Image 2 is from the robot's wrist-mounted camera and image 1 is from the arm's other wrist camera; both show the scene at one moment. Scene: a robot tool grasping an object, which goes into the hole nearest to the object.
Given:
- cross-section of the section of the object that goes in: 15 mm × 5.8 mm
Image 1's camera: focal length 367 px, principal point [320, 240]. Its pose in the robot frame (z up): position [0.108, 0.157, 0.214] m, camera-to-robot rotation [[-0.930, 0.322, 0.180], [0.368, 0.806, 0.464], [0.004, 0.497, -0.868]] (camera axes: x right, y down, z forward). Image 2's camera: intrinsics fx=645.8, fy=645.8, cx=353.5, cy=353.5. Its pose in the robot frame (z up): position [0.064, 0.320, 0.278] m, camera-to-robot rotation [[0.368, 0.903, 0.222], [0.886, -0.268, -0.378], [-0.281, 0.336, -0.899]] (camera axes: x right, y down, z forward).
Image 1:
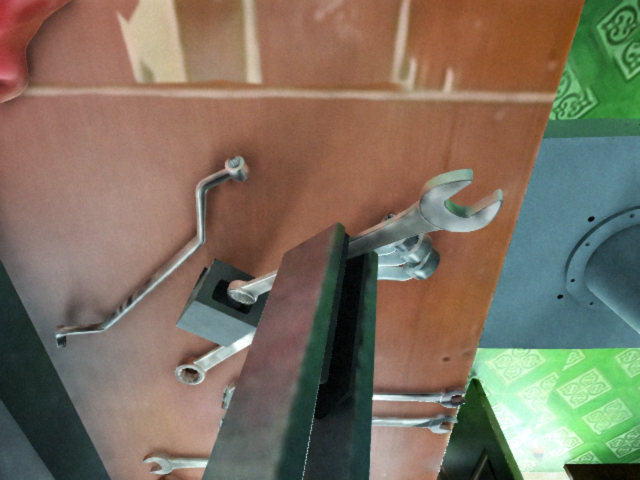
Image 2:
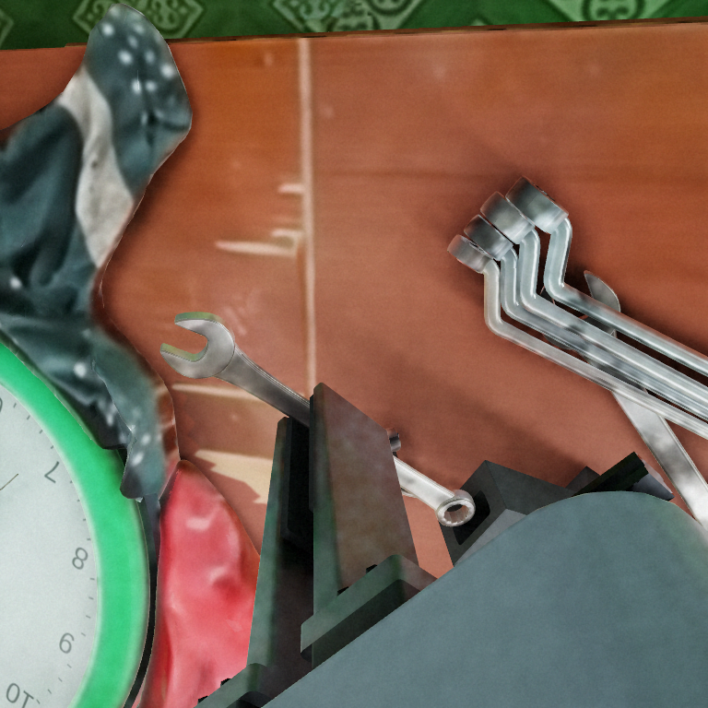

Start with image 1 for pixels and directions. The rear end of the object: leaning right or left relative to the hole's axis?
right
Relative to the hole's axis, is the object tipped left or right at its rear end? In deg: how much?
13° right
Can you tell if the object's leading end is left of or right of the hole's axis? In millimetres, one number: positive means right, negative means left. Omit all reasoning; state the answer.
0.2
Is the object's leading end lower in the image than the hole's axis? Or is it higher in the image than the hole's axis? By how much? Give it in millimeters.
0.1 mm higher
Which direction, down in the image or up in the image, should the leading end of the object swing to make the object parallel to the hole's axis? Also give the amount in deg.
2° down
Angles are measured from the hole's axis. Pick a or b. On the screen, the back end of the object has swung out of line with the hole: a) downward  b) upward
a
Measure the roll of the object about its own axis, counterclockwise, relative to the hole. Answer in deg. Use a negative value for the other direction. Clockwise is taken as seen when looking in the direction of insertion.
1
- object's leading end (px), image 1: [235, 295]
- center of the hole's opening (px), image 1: [234, 296]
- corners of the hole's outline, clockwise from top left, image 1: [219, 278], [256, 295], [248, 315], [210, 298]
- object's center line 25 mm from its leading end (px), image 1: [262, 284]
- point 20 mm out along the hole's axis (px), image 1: [246, 284]
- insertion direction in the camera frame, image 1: [-0.47, 0.40, 0.79]
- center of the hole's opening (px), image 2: [470, 517]
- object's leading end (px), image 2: [467, 516]
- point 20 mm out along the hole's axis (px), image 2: [427, 504]
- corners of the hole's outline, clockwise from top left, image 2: [481, 488], [491, 511], [459, 547], [450, 523]
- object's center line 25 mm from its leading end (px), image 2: [422, 488]
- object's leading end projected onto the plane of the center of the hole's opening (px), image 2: [470, 517]
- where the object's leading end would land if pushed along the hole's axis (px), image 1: [234, 296]
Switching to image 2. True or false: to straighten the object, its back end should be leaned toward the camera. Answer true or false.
false
